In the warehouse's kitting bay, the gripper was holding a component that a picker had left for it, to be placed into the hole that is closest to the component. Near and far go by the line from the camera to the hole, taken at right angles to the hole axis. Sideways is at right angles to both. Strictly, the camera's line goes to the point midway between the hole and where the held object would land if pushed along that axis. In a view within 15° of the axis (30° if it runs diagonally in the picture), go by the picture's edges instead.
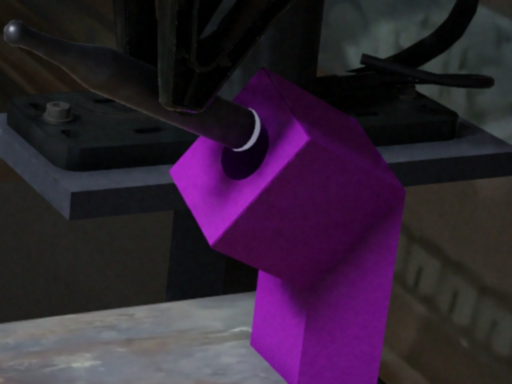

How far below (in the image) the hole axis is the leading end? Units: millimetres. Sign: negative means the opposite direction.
-5.2
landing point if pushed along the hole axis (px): (251, 133)
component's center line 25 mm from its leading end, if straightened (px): (190, 101)
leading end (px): (248, 132)
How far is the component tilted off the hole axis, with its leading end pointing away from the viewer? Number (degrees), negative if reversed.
-1.4
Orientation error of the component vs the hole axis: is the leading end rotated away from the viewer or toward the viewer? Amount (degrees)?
1.4° toward
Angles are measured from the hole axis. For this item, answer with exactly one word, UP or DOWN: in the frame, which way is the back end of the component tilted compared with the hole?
DOWN
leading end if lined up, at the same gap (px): (241, 148)
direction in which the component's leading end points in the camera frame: [0.70, 0.28, 0.66]
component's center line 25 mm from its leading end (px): (186, 105)
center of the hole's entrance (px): (244, 150)
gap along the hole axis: 1.3 mm
